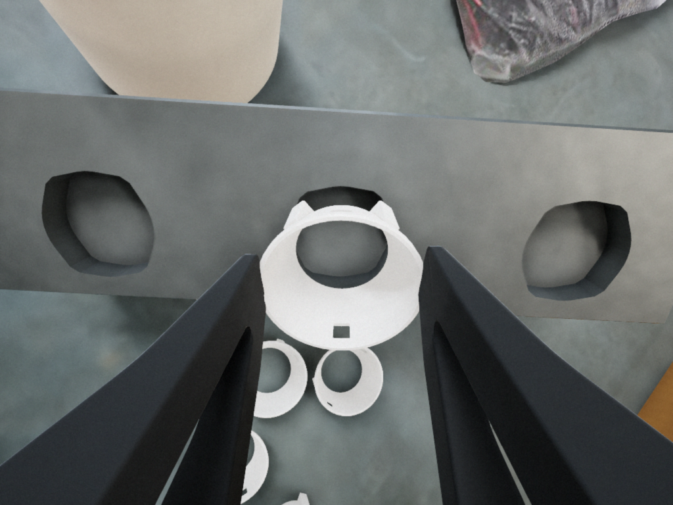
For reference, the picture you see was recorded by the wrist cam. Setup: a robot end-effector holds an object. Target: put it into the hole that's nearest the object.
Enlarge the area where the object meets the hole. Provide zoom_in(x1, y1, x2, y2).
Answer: zoom_in(230, 120, 480, 370)
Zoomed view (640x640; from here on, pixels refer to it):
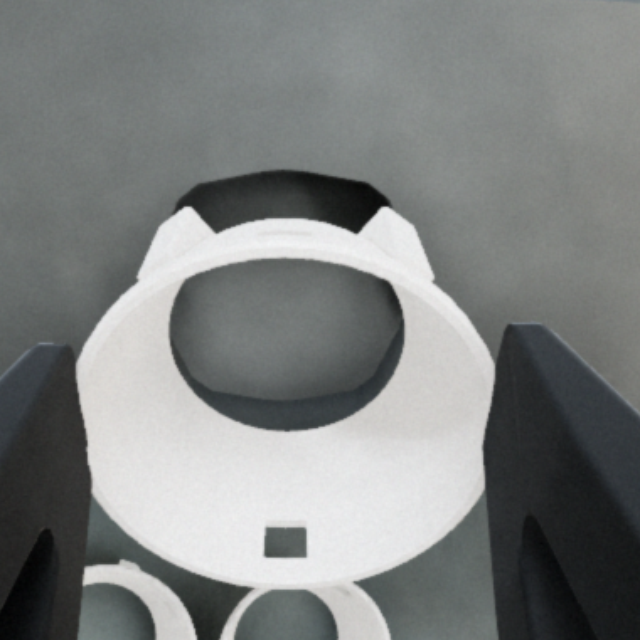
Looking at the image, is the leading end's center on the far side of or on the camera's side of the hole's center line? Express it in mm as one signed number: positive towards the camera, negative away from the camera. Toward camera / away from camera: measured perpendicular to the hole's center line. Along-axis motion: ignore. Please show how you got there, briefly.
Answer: Leading end at [286, 337], hole at [283, 308]
Gap along the axis ≈ 19.3 mm
Pushed straight in, it lands at [284, 285]
Its miss has a component of 22.8 px towards the camera
Scale that way ≈ 7.5 px/mm
Offset = 22.8 / 7.5 = 3.0 mm
Final answer: 3.0
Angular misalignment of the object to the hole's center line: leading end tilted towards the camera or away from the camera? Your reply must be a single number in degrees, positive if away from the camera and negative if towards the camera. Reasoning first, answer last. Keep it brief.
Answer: If it were straight, the object would be seen about 20° from end-on
It's seen about 31° from end-on
Its back end leans 31 - 20 = 11° away from the camera, so its leading end points towards the camera
Final answer: -11
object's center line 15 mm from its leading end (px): [285, 423]
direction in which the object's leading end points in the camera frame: [0.02, -0.52, 0.85]
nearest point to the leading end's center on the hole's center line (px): [285, 364]
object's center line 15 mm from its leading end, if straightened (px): [288, 395]
